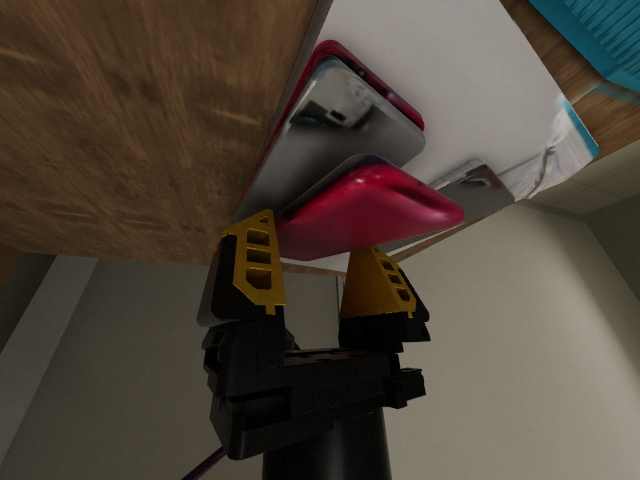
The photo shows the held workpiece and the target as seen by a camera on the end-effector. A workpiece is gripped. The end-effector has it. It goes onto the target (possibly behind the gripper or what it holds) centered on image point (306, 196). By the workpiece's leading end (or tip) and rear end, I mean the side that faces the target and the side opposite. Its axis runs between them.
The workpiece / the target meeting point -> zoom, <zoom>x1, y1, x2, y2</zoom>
<zoom>190, 0, 550, 360</zoom>
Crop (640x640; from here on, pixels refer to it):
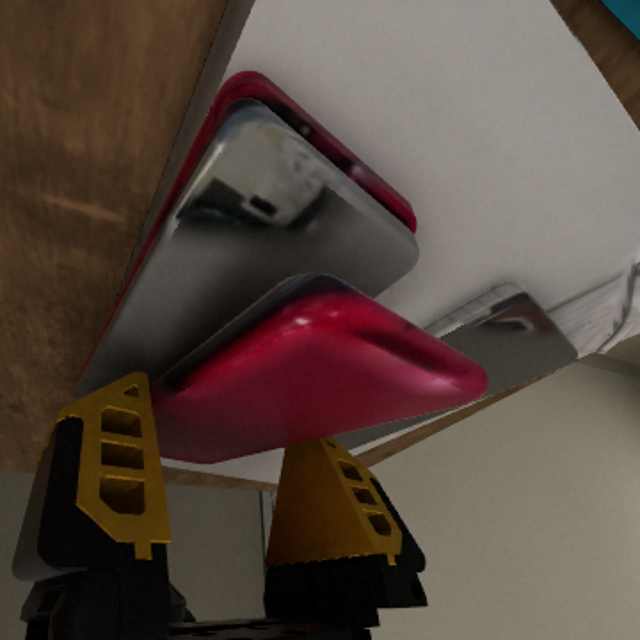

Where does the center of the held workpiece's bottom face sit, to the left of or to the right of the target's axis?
right

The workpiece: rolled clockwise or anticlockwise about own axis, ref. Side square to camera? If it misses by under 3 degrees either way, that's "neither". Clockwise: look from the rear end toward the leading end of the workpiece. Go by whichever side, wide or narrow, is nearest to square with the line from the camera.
clockwise

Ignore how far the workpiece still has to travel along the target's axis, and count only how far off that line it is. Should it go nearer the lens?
Yes

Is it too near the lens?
No

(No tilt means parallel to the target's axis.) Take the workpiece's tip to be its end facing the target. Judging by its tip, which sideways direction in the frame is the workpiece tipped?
Right

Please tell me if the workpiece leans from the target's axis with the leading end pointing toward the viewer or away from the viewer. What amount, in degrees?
toward, 10 degrees
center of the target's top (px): (207, 349)
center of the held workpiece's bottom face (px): (230, 407)
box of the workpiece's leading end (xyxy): [92, 253, 494, 451]
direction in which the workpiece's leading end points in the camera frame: [0.07, -0.96, 0.28]
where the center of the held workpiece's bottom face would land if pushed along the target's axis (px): (229, 366)
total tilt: 11 degrees
